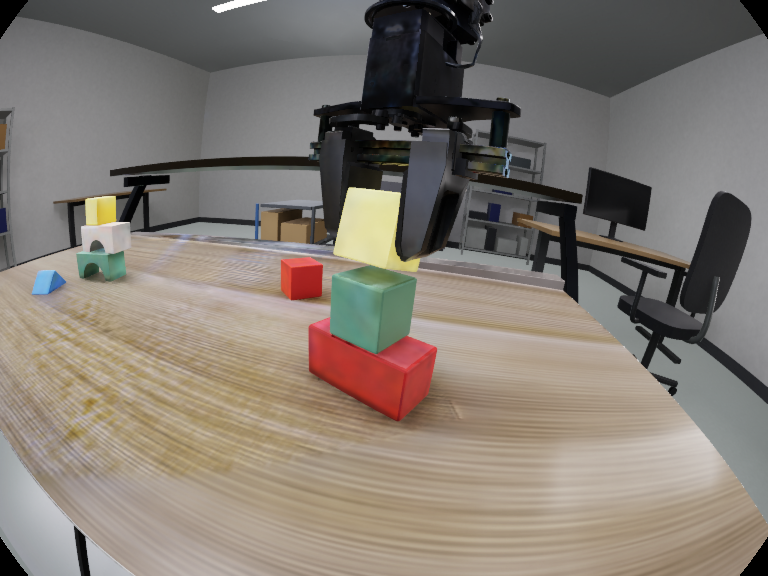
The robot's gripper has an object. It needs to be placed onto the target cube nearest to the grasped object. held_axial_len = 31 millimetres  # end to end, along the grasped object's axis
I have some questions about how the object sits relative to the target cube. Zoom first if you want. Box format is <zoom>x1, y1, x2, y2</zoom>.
<zoom>300, 160, 460, 320</zoom>
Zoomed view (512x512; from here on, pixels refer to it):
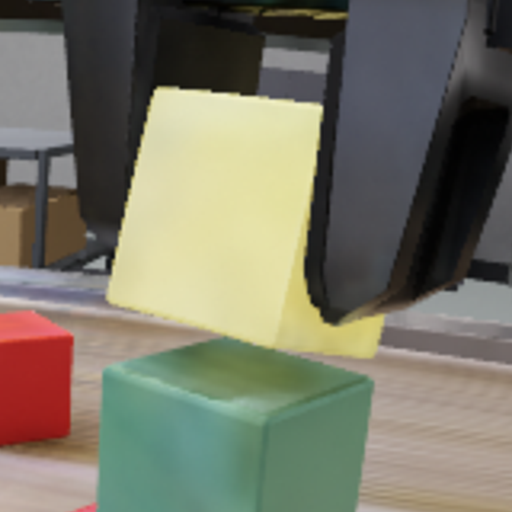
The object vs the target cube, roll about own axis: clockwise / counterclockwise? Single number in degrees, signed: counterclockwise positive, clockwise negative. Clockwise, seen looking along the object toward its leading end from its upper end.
1
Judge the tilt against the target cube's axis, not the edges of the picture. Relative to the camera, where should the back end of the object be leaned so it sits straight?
Toward the camera
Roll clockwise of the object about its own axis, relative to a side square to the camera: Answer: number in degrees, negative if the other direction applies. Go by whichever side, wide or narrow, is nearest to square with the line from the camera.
33
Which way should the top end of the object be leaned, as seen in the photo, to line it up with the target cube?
Left
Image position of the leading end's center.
[243, 331]
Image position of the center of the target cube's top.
[242, 369]
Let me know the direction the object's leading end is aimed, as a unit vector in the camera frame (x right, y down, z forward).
[-0.22, 0.96, 0.14]
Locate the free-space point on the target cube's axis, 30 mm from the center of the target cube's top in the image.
[262, 161]
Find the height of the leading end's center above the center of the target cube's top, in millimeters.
5.9
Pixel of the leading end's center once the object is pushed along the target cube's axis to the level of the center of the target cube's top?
[240, 370]
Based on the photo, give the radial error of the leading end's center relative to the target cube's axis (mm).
0.7
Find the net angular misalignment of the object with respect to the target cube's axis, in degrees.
13
